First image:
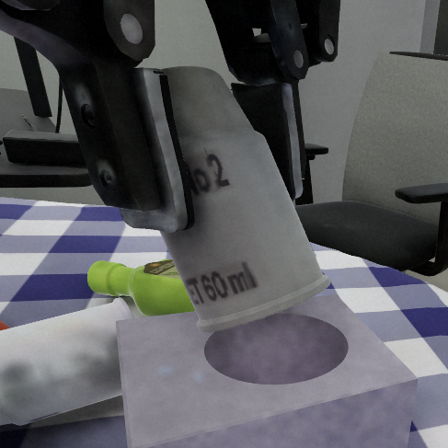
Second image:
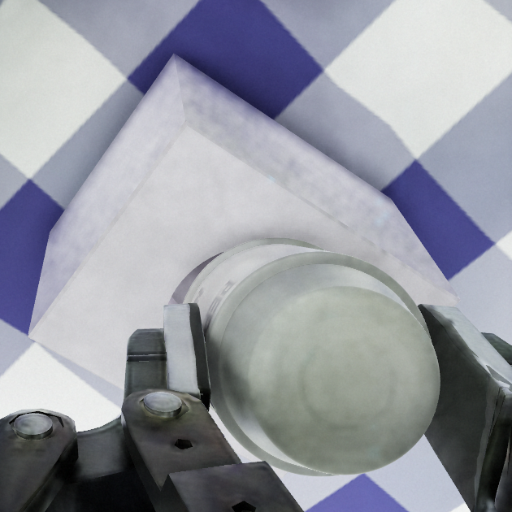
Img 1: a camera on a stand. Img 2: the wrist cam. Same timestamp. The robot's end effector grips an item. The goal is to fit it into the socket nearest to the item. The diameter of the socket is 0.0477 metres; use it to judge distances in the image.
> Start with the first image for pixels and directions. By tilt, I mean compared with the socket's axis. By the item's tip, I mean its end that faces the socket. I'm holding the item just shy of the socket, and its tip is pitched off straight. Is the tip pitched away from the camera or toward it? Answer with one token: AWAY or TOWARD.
TOWARD

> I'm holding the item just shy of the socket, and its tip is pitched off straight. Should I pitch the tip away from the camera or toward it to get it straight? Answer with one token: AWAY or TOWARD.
AWAY

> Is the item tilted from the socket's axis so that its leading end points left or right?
right

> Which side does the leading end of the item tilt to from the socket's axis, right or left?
right
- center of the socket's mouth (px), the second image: (258, 328)
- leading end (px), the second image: (275, 334)
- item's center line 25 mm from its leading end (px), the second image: (293, 347)
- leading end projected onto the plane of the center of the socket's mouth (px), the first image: (268, 336)
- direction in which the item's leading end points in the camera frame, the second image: [0.06, 0.00, 1.00]

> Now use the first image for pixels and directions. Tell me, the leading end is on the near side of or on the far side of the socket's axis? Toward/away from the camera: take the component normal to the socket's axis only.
far side

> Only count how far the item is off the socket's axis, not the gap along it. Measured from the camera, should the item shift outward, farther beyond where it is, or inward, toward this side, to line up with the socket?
Inward
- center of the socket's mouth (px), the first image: (279, 344)
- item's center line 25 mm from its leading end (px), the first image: (236, 234)
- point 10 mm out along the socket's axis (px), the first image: (278, 319)
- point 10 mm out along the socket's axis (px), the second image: (263, 351)
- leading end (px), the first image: (267, 305)

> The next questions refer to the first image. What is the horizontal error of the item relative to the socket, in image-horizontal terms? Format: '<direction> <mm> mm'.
left 3.5 mm

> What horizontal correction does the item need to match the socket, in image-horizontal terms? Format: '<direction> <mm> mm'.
right 3.5 mm
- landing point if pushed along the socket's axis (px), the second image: (267, 307)

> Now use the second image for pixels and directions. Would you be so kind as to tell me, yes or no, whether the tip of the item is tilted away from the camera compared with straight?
Yes

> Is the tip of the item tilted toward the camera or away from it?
away

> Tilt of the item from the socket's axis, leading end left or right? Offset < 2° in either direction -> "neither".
left

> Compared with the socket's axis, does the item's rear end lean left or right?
right

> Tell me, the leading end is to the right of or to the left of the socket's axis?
right

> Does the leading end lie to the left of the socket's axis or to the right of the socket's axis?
right
